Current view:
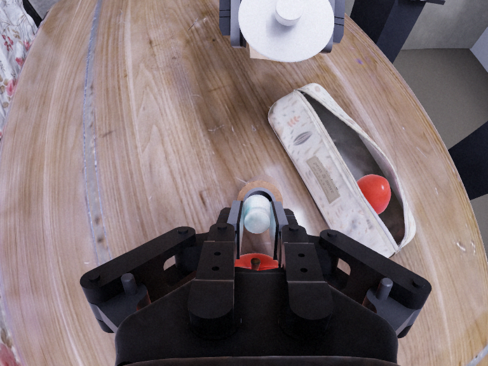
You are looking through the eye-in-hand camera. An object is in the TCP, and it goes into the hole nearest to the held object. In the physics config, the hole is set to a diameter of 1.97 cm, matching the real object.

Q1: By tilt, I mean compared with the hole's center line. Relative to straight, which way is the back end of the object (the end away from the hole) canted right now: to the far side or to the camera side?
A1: Far side
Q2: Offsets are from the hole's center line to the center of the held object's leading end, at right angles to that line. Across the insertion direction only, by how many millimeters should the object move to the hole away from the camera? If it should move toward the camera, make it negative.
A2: +1 mm
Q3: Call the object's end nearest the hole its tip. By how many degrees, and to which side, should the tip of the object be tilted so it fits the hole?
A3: 9° to the right
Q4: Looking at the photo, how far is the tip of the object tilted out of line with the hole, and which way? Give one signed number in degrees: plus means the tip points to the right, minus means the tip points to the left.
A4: -9°
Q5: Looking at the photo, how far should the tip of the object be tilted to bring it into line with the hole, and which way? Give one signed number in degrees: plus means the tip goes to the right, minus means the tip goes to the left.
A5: 9°
